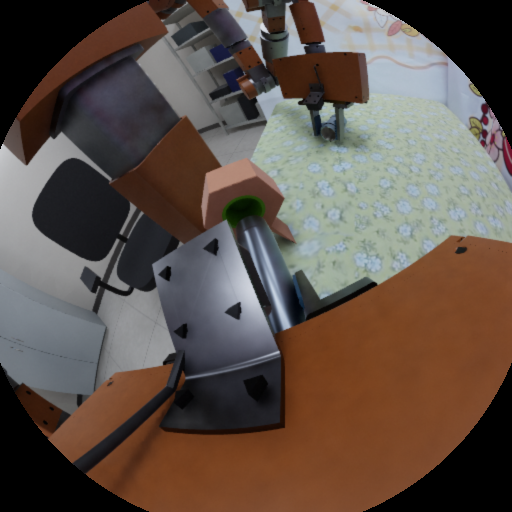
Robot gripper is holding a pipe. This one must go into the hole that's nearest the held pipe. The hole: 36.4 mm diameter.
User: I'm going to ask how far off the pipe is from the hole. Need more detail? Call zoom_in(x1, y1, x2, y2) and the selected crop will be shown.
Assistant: zoom_in(190, 150, 370, 330)
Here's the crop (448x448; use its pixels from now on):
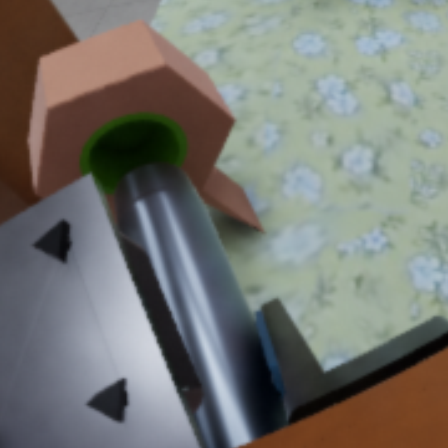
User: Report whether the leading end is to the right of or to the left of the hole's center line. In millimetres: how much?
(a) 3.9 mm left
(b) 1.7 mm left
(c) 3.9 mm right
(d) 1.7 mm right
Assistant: d
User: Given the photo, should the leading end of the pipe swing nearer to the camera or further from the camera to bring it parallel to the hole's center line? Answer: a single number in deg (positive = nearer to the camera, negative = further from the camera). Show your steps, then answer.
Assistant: If it were straight, the pipe would be seen about 49° from end-on
It's seen about 47° from end-on
Its rear end leans 49 - 47 = 2° nearer to the camera, so its leading end points further from the camera
Answer: 2
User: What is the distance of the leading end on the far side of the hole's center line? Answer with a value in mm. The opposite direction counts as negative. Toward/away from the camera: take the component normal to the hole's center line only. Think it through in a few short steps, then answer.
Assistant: Leading end at (150,189), hole at (134,157)
Gap along the axis ≈ 13.1 mm
Pushed straight in, it lands at (142,166)
Its miss has a component of 11.4 px further from the camera
Scale that way ≈ 1.79 px/mm
Offset = 11.4 / 1.79 = 6.4 mm
Answer: 6.4
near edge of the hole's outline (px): (122,123)
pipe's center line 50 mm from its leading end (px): (190,298)
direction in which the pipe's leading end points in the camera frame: [-0.27, -0.78, 0.56]
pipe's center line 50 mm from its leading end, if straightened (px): (189,301)
